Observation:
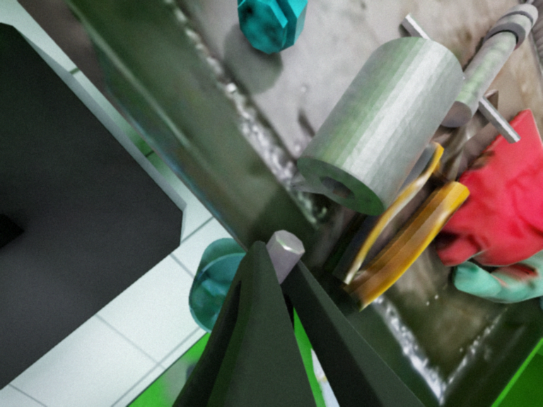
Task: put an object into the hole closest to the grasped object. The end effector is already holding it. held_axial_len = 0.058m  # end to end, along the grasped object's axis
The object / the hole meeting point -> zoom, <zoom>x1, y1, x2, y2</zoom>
<zoom>210, 120, 380, 290</zoom>
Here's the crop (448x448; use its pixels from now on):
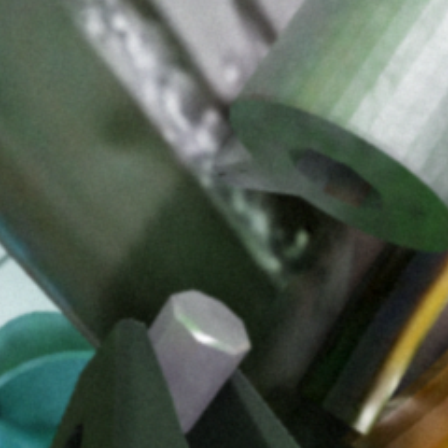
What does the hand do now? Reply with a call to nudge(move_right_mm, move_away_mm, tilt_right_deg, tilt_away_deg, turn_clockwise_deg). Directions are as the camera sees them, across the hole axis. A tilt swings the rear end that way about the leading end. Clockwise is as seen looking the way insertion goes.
nudge(3.2, 0.6, 1, -26, 0)
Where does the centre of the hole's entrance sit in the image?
[334, 179]
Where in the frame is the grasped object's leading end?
[213, 317]
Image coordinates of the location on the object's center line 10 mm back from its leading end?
[176, 371]
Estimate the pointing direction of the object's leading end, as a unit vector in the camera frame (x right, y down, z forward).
[0.48, -0.80, -0.35]
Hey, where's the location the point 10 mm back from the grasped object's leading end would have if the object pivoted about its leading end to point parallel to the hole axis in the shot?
[170, 381]
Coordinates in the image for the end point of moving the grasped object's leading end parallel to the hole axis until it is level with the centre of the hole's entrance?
[314, 166]
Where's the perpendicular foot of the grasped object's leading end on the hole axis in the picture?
[234, 331]
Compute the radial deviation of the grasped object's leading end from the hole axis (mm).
3.3 mm
